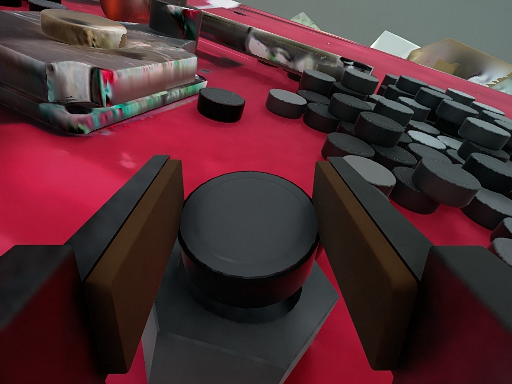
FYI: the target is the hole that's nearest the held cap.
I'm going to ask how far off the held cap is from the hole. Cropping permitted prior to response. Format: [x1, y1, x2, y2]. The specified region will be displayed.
[150, 130, 390, 370]
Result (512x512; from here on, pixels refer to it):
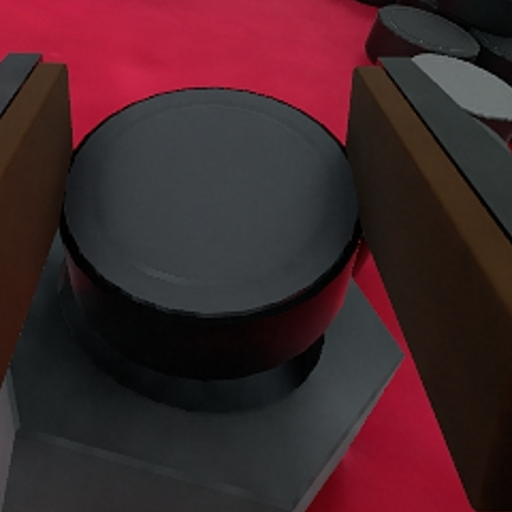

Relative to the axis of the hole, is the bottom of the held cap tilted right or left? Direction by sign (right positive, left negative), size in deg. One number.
10

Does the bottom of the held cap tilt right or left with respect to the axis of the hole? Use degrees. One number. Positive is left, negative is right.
-10

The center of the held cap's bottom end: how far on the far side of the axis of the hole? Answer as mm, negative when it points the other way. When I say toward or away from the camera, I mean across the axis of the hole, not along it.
0.3

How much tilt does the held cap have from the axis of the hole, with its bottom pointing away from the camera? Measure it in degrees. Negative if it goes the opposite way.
14

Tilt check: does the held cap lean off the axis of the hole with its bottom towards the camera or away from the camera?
Away
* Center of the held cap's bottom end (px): (210, 257)
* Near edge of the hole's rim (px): (157, 403)
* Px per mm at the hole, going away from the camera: 5.5
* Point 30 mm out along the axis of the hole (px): (261, 100)
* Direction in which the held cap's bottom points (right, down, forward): [-0.03, 0.71, 0.70]
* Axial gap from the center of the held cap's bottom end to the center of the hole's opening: 6.2 mm
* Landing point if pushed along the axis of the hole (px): (198, 290)
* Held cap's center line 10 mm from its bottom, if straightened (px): (231, 196)
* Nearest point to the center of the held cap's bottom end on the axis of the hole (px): (207, 258)
